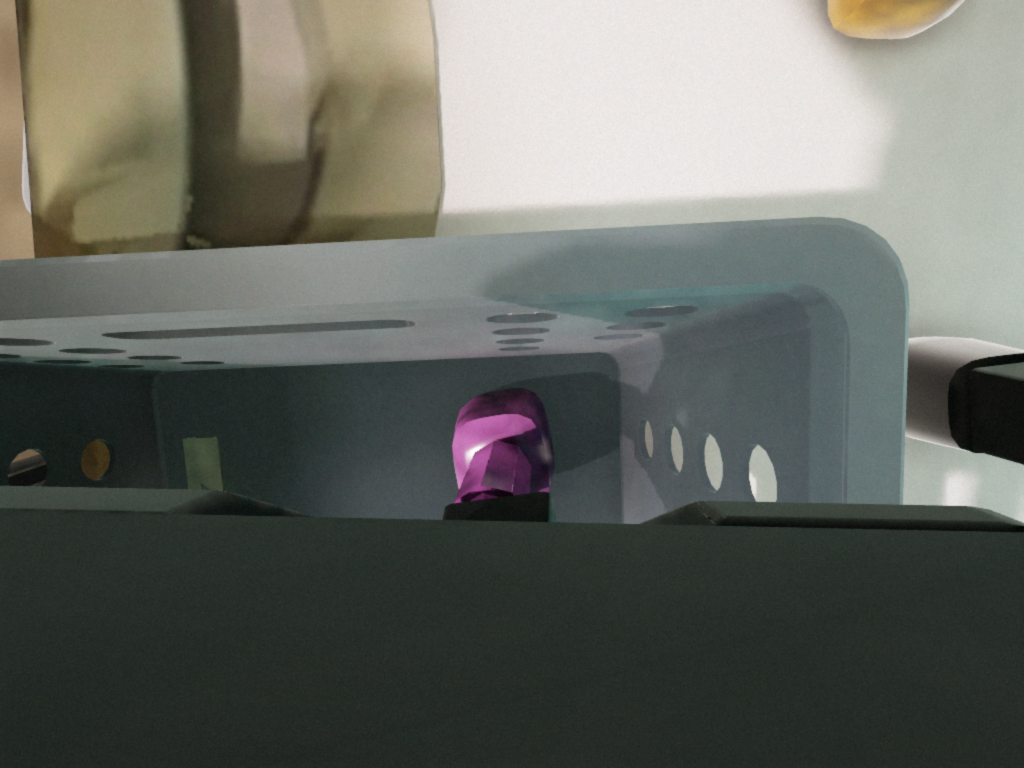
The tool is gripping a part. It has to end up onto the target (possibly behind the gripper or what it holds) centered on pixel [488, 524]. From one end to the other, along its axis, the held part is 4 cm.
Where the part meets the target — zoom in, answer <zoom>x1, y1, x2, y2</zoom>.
<zoom>400, 430, 620, 650</zoom>
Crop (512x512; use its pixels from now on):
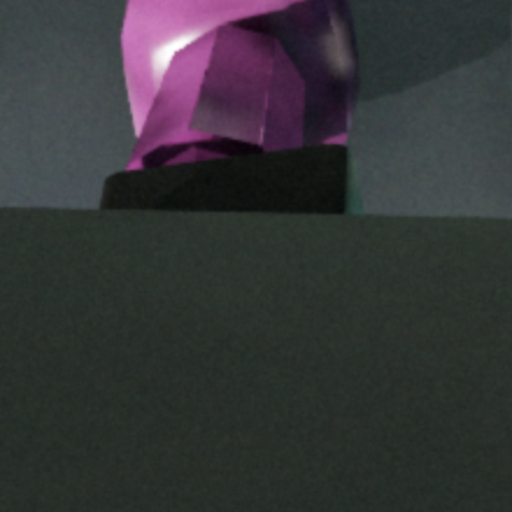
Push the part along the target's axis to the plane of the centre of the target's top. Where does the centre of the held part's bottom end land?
(248, 254)
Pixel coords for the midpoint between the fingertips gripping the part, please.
(234, 390)
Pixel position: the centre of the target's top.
(205, 220)
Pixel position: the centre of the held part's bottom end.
(246, 270)
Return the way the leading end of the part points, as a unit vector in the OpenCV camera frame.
[0.05, -0.30, 0.95]
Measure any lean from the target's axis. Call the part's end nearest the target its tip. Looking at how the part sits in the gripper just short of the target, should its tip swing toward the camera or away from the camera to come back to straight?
Its tip should swing 9° away from the camera.
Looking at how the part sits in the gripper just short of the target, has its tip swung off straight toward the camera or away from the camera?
Its tip has swung 9° toward the camera.
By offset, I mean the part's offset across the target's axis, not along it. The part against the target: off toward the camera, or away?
away
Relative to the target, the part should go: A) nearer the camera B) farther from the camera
A
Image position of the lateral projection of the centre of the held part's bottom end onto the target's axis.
(201, 234)
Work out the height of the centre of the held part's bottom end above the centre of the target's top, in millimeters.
3.2 mm
